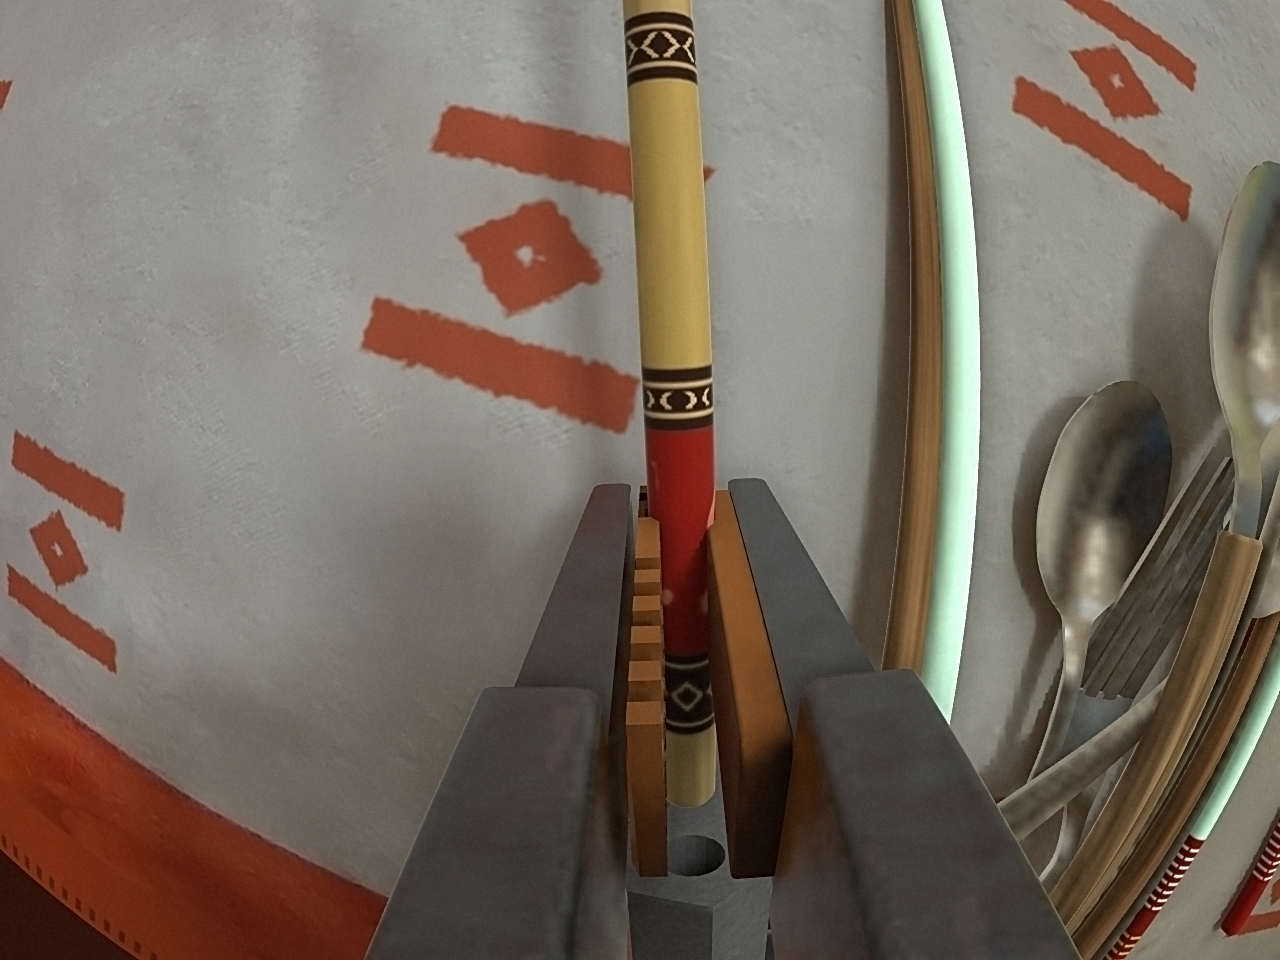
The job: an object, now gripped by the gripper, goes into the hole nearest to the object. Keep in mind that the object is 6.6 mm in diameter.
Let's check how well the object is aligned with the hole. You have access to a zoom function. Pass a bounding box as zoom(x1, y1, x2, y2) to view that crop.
zoom(510, 630, 840, 960)
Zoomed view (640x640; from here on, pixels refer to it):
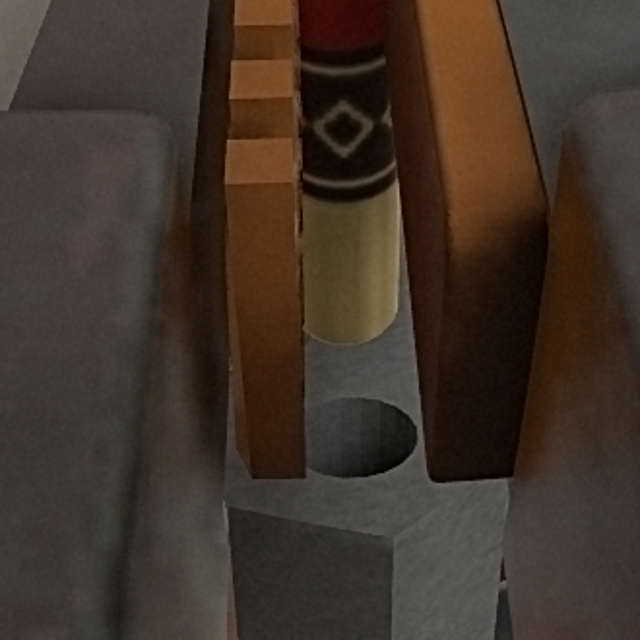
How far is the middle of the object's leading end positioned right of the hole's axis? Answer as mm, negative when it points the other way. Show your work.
Leading end at [345, 315], hole at [352, 436]
Gap along the axis ≈ 7.8 mm
Pushed straight in, it lands at [346, 407]
Its miss has a component of 5.2 px left
Scale that way ≈ 15.3 px/mm
Offset = 5.2 / 15.3 = 0.3 mm
Answer: -0.3
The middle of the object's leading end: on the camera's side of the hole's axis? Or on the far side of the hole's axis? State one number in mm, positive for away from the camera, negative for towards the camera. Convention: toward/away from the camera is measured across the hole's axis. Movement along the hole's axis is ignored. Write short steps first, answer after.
Leading end at [345, 315], hole at [352, 436]
Gap along the axis ≈ 7.8 mm
Pushed straight in, it lands at [346, 407]
Its miss has a component of 29.5 px away from the camera
Scale that way ≈ 9.23 px/mm
Offset = 29.5 / 9.23 = 3.2 mm
Answer: 3.2
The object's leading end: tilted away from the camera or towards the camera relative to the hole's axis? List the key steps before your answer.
If it were straight, the object would be seen about 55° from end-on
It's seen about 45° from end-on
Its tail end leans 55 - 45 = 10° towards the camera, so its leading end points away from the camera
Answer: Away
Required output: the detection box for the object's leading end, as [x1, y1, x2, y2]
[293, 280, 397, 352]
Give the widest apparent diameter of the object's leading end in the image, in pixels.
104 px
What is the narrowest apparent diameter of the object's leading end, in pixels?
71 px
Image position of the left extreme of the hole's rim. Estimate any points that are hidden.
[286, 437]
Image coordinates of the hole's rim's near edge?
[352, 478]
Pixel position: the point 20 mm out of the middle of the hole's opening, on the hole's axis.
[348, 175]
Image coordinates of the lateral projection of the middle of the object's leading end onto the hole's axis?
[351, 343]
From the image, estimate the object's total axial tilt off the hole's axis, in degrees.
11 deg
